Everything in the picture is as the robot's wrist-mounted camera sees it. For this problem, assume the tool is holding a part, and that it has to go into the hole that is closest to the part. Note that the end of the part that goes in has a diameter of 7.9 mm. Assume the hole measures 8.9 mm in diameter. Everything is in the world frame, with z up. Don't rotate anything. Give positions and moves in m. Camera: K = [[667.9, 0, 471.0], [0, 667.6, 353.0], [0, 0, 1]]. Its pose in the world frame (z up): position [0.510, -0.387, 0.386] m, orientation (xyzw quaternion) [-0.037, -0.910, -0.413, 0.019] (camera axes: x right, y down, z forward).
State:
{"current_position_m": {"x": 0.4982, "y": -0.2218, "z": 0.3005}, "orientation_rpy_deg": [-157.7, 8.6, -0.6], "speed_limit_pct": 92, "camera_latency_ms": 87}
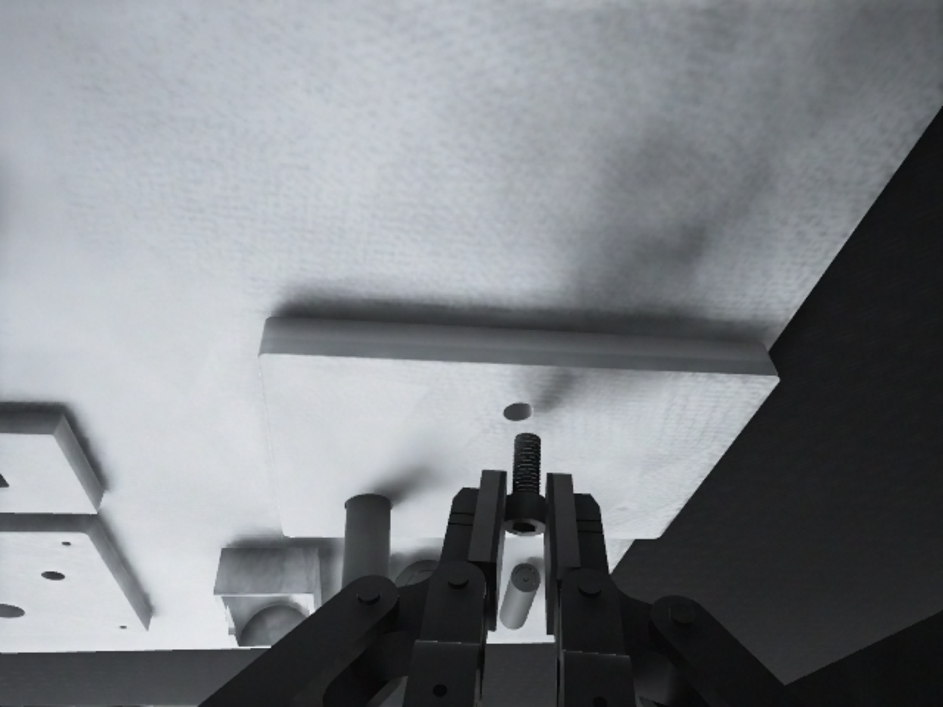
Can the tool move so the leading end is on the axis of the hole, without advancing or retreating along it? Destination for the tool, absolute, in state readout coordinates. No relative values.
{"x": 0.5000, "y": -0.2241, "z": 0.3005}
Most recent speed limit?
92%
